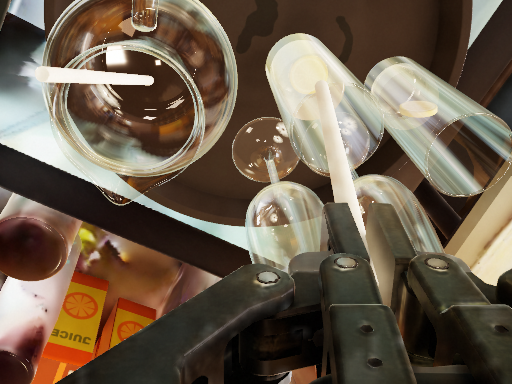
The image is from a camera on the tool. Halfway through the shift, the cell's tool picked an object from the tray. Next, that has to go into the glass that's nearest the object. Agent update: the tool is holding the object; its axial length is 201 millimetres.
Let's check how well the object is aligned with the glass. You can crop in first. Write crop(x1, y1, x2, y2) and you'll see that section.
crop(180, 0, 420, 240)
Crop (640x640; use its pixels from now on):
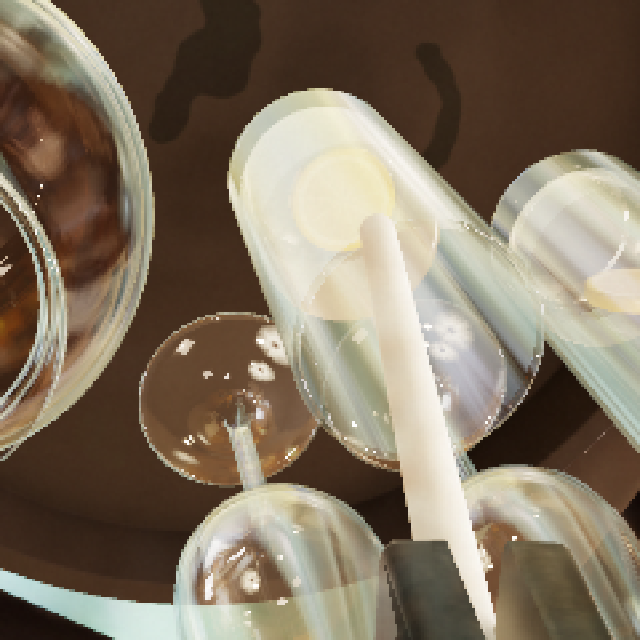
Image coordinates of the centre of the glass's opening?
(419, 344)
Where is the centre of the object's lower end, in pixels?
(376, 231)
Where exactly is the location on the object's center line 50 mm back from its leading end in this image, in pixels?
(392, 302)
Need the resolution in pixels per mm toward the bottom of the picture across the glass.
4.1
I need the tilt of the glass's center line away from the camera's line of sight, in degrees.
24.2 degrees
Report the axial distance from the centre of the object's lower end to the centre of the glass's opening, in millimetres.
3 mm
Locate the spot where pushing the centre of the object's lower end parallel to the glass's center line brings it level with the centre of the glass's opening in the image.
(374, 227)
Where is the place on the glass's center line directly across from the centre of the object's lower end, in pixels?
(422, 349)
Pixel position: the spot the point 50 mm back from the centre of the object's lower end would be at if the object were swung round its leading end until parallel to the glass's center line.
(429, 301)
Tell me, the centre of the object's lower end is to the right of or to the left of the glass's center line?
Left
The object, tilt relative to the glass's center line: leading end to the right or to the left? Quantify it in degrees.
Right, 8.3 degrees
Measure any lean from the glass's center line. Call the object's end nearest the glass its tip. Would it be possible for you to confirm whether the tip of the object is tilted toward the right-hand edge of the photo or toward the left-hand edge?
It is tilted toward the right-hand edge.
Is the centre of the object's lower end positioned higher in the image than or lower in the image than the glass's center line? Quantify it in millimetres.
Higher, 28 mm
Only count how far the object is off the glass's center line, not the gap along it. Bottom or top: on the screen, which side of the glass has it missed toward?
top
